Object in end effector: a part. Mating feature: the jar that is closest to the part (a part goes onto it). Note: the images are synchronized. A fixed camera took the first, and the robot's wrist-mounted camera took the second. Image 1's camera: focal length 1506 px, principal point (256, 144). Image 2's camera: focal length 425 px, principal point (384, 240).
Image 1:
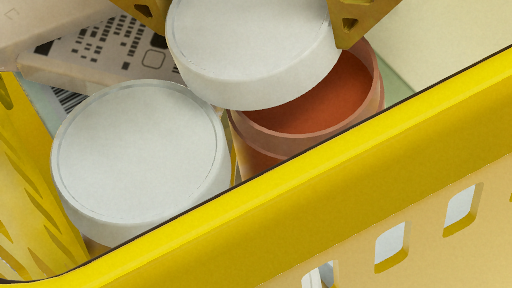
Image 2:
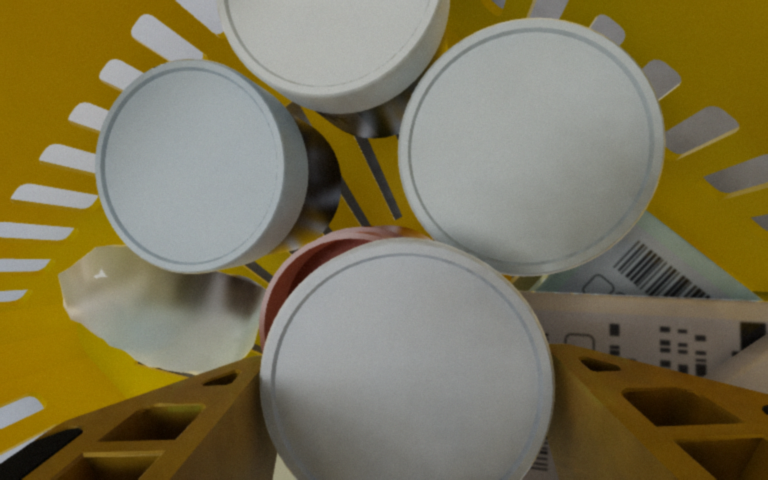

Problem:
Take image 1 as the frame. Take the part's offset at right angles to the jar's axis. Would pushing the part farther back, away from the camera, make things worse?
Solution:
Yes

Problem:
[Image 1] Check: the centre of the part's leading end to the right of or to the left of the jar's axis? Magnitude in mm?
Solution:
10.7 mm left

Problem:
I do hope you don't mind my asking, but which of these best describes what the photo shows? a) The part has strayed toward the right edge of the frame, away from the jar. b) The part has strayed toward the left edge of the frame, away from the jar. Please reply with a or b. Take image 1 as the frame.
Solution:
b

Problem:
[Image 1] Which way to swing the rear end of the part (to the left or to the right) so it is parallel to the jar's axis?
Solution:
right

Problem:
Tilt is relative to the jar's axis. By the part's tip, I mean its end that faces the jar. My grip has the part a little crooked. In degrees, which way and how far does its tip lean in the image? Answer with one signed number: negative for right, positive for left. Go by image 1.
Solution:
-7.1°

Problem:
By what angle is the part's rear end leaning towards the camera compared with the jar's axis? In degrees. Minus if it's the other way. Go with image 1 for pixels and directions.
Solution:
-3.0

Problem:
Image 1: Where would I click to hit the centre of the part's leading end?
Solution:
(261, 41)

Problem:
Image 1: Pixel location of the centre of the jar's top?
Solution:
(301, 74)

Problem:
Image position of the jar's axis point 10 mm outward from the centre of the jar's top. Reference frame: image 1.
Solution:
(298, 54)

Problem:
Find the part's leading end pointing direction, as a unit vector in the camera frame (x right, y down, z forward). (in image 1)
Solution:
[0.24, 0.58, 0.78]

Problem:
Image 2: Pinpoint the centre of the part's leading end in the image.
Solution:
(404, 362)

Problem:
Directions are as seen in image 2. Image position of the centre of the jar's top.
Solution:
(352, 333)

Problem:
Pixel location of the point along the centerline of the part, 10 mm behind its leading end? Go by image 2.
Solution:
(404, 379)

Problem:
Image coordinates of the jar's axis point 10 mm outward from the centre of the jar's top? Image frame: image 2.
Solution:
(340, 345)

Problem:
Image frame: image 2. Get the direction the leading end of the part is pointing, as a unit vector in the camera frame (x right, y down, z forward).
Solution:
[0.05, -0.04, 1.00]

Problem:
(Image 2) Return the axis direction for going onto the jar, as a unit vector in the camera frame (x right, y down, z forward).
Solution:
[0.18, -0.04, 0.98]

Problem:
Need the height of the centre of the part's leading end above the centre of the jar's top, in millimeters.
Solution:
7.8

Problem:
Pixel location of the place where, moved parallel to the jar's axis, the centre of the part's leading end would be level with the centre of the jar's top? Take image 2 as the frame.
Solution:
(409, 351)

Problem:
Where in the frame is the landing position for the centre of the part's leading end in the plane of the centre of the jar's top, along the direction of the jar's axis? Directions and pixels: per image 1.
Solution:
(263, 56)

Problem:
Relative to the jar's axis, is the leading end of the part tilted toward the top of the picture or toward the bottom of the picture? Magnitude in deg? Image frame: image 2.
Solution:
0.4 deg down
